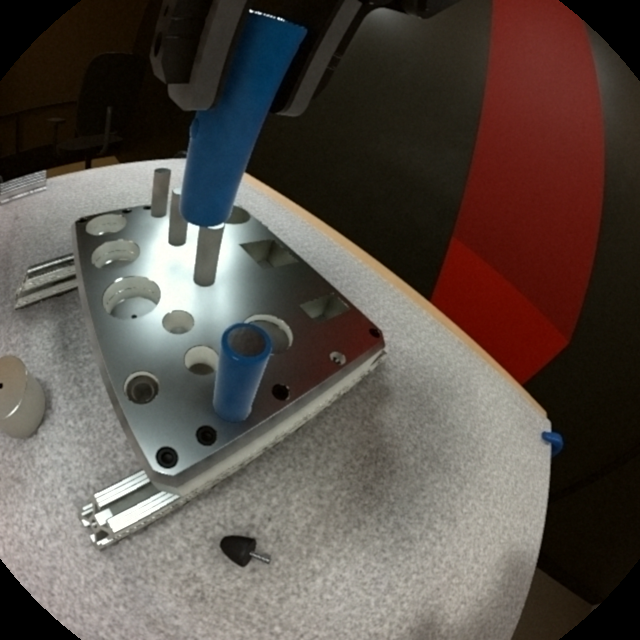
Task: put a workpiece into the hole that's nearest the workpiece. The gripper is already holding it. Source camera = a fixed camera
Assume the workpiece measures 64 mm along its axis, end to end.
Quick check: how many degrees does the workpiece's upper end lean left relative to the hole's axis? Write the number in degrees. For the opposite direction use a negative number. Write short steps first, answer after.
Lower end at (204, 210)
50 mm back along its center line: (249, 64)
If it were straight, that would be at (243, 62)
The difference has a component of 7.6 px right
At about 3.76 px/mm, that's 7.6 / 3.76 = 2.0 mm
Its upper end leans asin(2.0 / 50) = 2° that way, so its lower end points left
So: -2
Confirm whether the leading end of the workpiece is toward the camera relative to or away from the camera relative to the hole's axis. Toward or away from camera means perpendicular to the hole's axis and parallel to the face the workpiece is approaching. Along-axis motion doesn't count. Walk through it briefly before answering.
Lower end at (204, 210), hole at (201, 359)
Gap along the axis ≈ 80.1 mm
Pushed straight in, it lands at (192, 353)
Its miss has a component of 5.3 px away from the camera
Scale that way ≈ 1.55 px/mm
Offset = 5.3 / 1.55 = 3.4 mm
So: away
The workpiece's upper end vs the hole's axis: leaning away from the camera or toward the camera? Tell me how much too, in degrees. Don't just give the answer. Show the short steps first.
If it were straight, the workpiece would be seen about 65° from end-on
It's seen about 50° from end-on
Its upper end leans 65 - 50 = 15° toward the camera, so its lower end points away from the camera
So: 15 degrees toward
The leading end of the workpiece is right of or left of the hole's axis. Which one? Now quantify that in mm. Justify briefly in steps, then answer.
Lower end at (204, 210), hole at (201, 359)
Gap along the axis ≈ 80.1 mm
Pushed straight in, it lands at (192, 353)
Its miss has a component of 9.4 px left
Scale that way ≈ 1.85 px/mm
Offset = 9.4 / 1.85 = 5.1 mm
So: 5.1 mm left
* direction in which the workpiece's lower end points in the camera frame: [-0.44, 0.47, 0.77]
